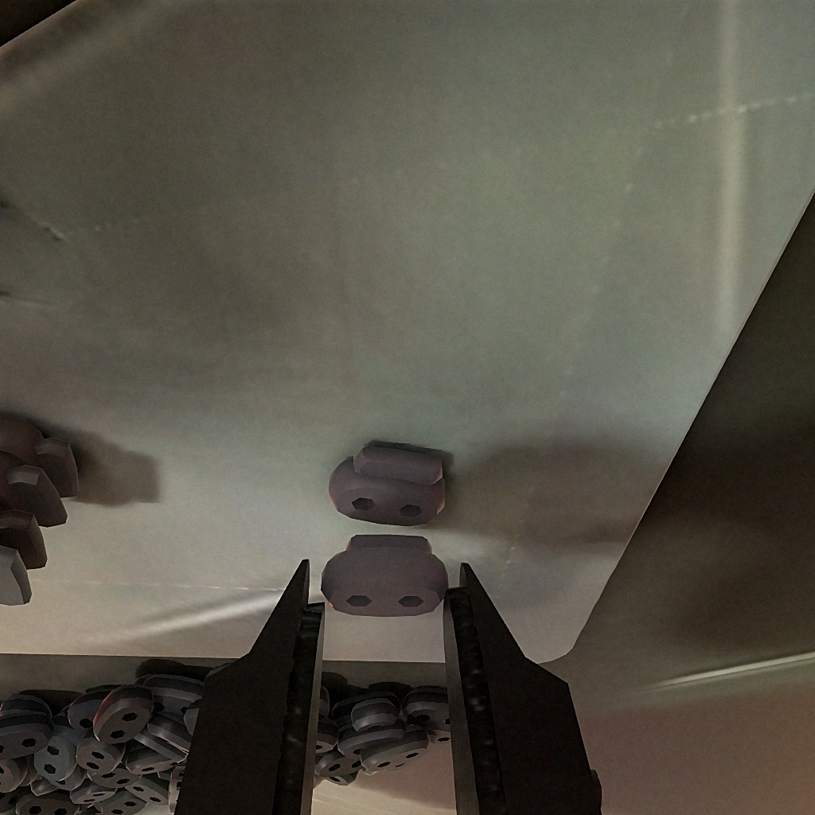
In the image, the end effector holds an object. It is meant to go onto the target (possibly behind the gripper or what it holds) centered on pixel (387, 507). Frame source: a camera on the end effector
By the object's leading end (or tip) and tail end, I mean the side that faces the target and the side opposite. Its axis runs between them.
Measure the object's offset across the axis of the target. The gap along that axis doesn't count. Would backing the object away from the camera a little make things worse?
Yes
